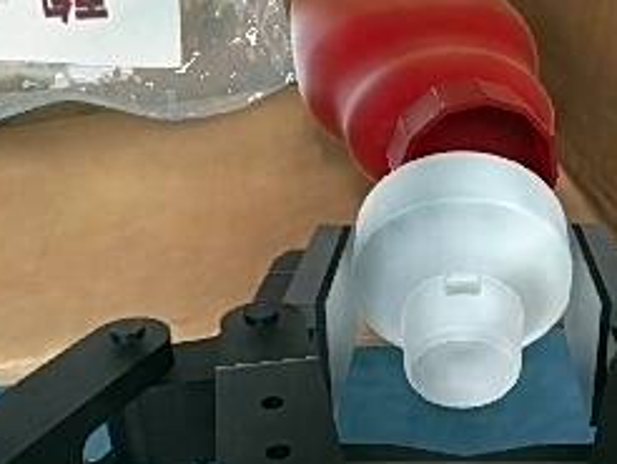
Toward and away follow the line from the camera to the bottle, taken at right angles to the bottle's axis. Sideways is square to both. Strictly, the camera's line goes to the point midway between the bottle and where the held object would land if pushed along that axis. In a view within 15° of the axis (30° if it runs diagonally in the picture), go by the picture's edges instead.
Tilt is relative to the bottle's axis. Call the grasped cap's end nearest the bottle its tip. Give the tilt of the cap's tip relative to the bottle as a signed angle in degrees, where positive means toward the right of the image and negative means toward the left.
+15°
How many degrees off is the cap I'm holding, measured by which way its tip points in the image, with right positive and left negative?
15°
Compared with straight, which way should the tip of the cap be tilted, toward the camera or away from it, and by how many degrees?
Away from the camera, 5°
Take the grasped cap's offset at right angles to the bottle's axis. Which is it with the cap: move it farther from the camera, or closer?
Move it closer to the camera, 2 mm.
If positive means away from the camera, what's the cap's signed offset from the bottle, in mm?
+2 mm
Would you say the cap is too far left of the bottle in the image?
Yes
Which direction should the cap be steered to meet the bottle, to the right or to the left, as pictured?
It should be steered to the right.
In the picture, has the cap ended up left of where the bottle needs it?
Yes
